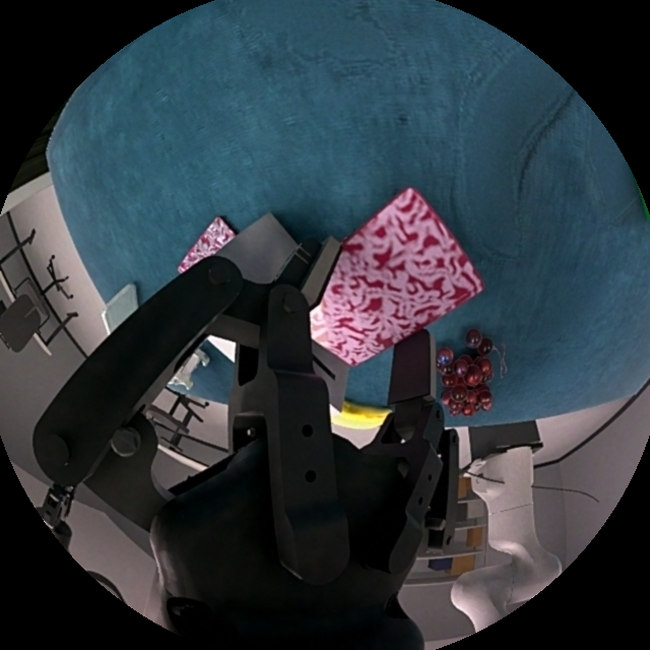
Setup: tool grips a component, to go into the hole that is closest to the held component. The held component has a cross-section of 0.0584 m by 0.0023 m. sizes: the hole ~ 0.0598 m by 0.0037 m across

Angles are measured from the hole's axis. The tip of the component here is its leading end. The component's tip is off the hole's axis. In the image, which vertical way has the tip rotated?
Down

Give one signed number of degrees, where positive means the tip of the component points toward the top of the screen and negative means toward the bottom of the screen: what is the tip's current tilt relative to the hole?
-10.2

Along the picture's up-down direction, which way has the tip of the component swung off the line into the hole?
Downward

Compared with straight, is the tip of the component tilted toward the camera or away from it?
The tip is tilted 6.2° away from the camera.
